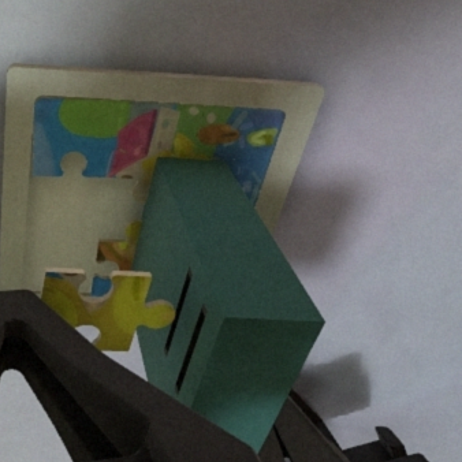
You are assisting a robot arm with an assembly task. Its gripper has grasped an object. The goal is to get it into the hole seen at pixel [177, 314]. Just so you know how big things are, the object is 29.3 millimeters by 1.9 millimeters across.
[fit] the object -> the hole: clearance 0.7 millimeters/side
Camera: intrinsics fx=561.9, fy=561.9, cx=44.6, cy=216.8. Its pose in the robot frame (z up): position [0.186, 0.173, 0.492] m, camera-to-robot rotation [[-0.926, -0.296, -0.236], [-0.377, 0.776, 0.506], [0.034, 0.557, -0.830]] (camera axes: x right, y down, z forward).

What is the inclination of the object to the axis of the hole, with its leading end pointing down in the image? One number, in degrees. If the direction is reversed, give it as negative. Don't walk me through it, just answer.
-1

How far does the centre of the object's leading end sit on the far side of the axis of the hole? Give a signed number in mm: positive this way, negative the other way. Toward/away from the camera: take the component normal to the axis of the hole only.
-8

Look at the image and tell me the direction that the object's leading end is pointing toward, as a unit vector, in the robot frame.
[-0.97, -0.25, -0.06]

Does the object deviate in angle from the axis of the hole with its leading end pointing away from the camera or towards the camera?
away

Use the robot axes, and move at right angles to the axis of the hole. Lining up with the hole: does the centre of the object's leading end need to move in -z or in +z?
-z

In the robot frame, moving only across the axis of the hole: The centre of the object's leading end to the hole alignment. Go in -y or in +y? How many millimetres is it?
5 mm +y

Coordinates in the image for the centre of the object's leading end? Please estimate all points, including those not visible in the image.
(173, 314)

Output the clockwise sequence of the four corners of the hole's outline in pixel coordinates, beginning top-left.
(187, 271), (190, 279), (167, 353), (165, 345)

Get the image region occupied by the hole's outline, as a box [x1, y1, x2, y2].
[165, 271, 190, 353]

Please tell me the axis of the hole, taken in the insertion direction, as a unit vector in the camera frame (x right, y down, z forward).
[0.99, 0.06, 0.08]

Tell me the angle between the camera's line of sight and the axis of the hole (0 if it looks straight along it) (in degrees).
72

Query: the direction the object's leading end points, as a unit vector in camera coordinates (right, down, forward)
[0.99, 0.06, 0.15]

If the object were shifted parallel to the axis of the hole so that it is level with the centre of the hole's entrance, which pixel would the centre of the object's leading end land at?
(186, 315)
